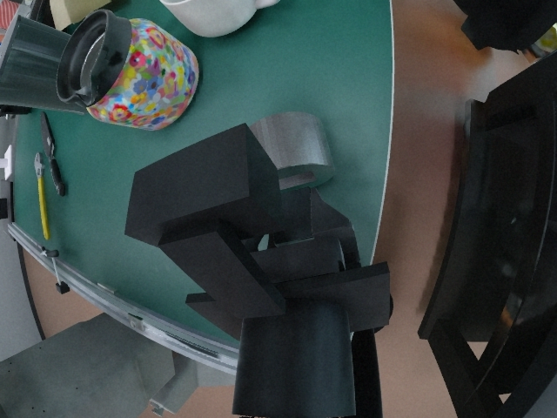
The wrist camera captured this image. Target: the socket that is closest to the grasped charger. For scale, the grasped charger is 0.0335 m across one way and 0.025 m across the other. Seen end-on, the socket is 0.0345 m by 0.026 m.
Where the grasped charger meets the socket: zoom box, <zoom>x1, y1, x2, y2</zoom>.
<zoom>230, 150, 340, 260</zoom>
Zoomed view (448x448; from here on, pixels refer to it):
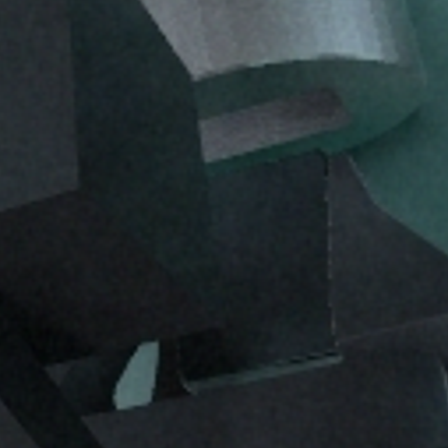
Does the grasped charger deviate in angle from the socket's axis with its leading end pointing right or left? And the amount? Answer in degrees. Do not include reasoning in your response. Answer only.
3° right
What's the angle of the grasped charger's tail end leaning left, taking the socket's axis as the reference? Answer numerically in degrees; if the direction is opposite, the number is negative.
3
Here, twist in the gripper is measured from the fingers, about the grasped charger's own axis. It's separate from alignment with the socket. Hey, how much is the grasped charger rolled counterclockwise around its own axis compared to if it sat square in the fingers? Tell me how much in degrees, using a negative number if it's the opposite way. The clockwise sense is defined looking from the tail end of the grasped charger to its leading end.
0
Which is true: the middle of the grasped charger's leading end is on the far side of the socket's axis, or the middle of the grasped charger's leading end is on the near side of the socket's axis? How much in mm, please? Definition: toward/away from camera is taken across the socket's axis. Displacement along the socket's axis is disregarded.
14 mm to the far side
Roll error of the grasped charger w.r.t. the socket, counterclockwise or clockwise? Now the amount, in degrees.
1° clockwise
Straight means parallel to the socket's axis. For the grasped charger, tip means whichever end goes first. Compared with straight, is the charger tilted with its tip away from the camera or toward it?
It's tilted with its tip away from the camera.
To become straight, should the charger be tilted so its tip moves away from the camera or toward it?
It should be tilted so its tip moves toward the camera.
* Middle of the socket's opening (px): (255, 129)
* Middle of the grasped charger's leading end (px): (257, 188)
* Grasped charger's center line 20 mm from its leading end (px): (271, 282)
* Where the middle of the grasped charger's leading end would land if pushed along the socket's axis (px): (250, 152)
